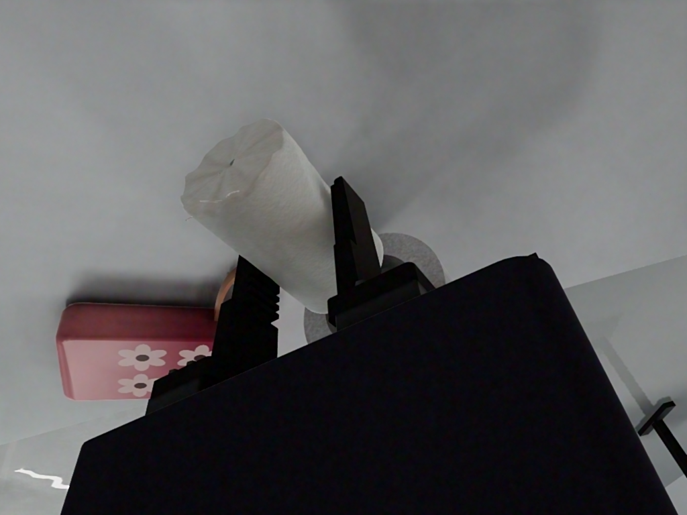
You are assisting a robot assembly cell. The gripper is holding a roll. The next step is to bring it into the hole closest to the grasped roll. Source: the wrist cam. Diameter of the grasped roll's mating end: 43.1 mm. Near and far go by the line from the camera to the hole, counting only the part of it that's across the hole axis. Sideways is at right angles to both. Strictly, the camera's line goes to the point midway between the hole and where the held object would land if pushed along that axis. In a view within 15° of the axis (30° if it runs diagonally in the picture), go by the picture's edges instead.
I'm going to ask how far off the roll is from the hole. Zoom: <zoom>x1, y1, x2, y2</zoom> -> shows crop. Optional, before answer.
<zoom>200, 120, 490, 410</zoom>
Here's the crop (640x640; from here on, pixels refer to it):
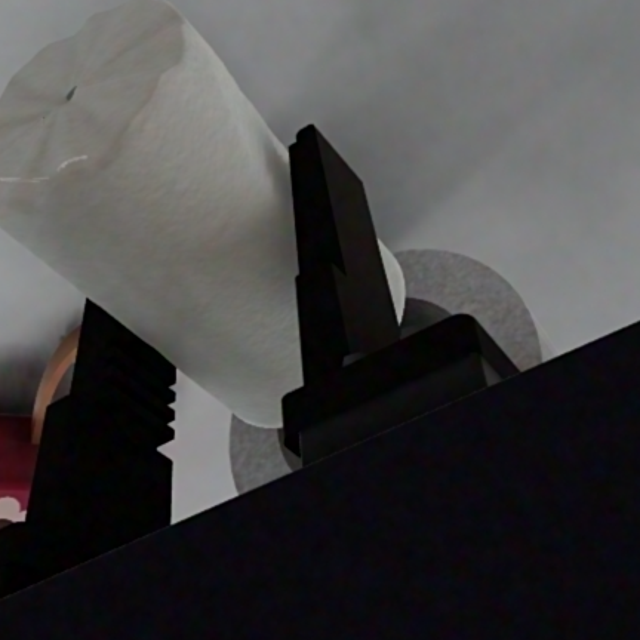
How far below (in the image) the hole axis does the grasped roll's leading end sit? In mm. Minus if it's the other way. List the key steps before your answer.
Leading end at [310, 330], hole at [372, 393]
Gap along the axis ≈ 27.2 mm
Pushed straight in, it lands at [374, 392]
Its miss has a component of 1.6 px up in the image
Scale that way ≈ 4.7 px/mm
Offset = 1.6 / 4.7 = 0.3 mm
Answer: -0.3
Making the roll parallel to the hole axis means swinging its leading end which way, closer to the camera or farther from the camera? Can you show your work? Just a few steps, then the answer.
Leading end at [310, 330]
50 mm back along its center line: [139, 167]
If it were straight, that would be at [152, 178]
The difference has a component of 18.7 px farther from the camera
At about 3.48 px/mm, that's 18.7 / 3.48 = 5.4 mm
Its back end leans asin(5.4 / 50) = 6° that way, so its leading end points closer to the camera
Answer: Farther
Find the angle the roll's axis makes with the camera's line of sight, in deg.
50
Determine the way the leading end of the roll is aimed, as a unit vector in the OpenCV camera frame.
[0.55, 0.55, 0.63]
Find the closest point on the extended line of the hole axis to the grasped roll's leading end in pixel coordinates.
[308, 331]
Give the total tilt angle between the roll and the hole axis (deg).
6
